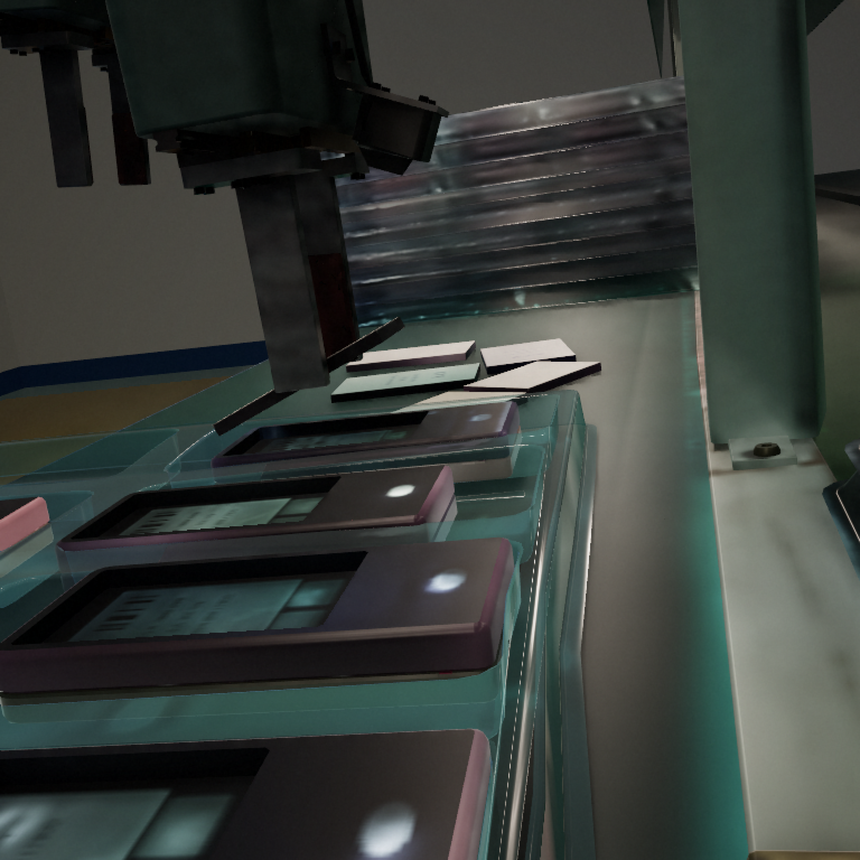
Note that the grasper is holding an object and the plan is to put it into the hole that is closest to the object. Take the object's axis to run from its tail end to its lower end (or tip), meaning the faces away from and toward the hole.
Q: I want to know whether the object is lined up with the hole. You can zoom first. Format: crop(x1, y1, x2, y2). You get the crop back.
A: crop(150, 240, 510, 600)
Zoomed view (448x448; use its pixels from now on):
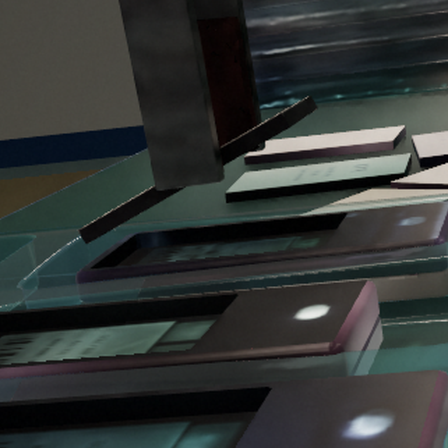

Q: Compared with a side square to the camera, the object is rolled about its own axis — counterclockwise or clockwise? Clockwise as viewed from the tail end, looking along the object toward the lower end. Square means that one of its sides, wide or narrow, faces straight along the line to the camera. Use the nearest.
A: clockwise

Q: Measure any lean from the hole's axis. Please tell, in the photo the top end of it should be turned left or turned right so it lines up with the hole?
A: right

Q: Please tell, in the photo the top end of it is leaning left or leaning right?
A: left

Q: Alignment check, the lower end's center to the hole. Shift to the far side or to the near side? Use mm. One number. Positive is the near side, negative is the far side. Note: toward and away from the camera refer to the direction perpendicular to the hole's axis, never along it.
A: -10.0

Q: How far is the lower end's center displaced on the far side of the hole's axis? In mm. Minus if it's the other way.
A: -10.0

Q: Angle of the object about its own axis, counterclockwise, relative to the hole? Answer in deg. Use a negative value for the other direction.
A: 0.2

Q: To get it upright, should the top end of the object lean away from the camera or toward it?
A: toward

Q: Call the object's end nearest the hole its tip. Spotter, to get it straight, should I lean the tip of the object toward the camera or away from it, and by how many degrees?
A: Away from the camera, 7.8°

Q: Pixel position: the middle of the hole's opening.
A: (223, 240)

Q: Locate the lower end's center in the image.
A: (205, 174)

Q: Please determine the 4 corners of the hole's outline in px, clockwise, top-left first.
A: (87, 269), (135, 233), (349, 212), (325, 247)

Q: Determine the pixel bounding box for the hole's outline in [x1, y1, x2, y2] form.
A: [87, 212, 349, 269]

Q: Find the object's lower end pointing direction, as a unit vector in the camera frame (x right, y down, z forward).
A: [0.50, 0.86, 0.11]

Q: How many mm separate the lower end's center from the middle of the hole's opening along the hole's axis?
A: 21.8 mm

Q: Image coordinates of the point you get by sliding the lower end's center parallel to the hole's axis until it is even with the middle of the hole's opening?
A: (217, 248)
